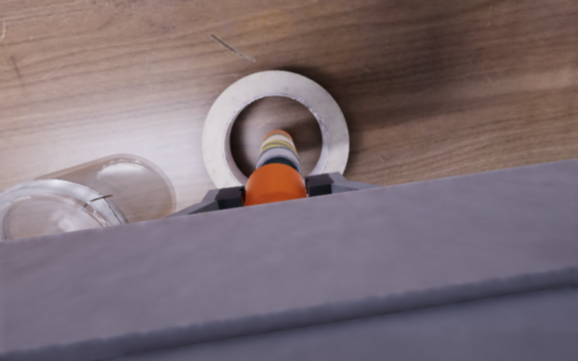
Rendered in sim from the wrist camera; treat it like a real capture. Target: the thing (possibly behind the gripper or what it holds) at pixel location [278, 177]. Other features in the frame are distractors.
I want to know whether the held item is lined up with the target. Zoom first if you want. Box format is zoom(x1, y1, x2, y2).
zoom(220, 120, 320, 220)
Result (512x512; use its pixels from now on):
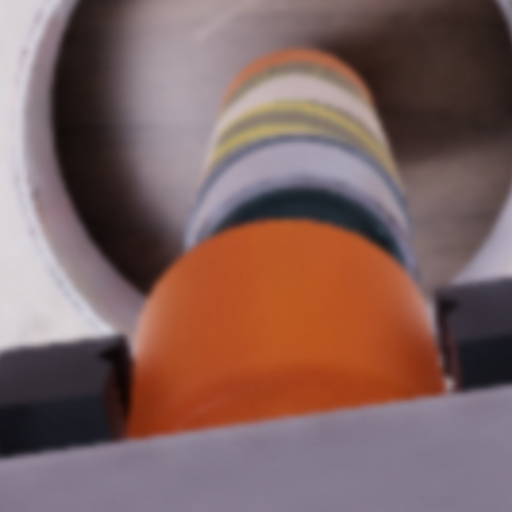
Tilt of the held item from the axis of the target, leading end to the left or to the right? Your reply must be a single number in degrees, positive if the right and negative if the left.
-3
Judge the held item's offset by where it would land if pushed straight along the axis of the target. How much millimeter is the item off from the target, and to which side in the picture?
1.6 mm to the left
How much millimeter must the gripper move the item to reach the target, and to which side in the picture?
1.6 mm to the right
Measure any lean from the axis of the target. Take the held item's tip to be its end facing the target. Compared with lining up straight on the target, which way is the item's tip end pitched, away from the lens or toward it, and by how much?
Toward the lens, 12°
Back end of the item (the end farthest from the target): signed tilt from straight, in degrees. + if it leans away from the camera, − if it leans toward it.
12°
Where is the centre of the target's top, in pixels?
(301, 292)
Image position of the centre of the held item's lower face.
(285, 352)
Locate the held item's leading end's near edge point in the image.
(286, 218)
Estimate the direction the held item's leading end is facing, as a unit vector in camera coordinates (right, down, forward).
[-0.08, -0.49, 0.87]
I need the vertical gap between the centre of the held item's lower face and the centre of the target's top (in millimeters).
18.9 mm
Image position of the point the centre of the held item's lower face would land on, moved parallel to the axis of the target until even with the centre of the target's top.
(286, 292)
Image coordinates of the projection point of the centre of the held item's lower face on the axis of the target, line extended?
(302, 352)
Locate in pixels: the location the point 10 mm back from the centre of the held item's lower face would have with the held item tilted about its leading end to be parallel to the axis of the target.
(284, 392)
